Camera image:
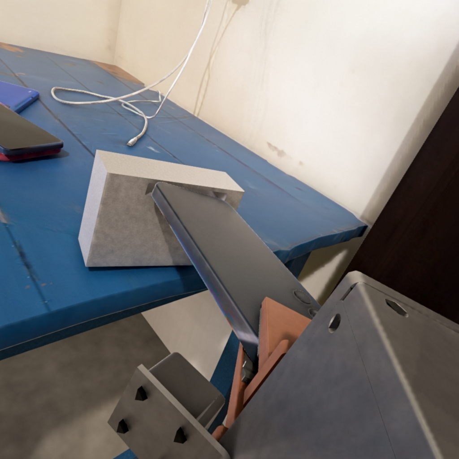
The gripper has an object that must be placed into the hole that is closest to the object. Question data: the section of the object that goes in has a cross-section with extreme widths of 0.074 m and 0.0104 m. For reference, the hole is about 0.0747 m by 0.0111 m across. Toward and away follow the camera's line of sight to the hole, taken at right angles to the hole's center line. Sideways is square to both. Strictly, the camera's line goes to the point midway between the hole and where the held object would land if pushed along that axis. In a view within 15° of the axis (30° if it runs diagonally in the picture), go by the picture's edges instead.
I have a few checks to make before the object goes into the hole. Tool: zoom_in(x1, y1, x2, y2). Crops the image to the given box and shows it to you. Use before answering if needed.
zoom_in(90, 150, 320, 380)
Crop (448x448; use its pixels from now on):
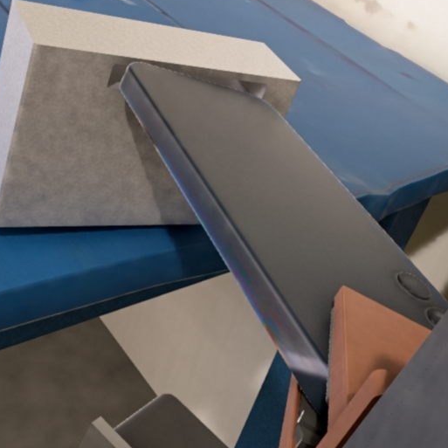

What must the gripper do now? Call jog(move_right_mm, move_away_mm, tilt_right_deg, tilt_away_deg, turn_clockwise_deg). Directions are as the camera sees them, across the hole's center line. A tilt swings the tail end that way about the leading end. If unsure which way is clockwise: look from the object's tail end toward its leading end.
jog(0.0, 0.4, 0, 0, -8)

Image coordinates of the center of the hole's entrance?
(192, 85)

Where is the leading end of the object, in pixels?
(194, 88)

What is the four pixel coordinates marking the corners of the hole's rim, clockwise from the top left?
(113, 63), (267, 83), (259, 104), (106, 87)

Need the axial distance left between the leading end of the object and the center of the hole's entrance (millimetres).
3

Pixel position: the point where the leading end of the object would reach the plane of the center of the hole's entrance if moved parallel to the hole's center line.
(191, 85)

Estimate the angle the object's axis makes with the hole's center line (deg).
0
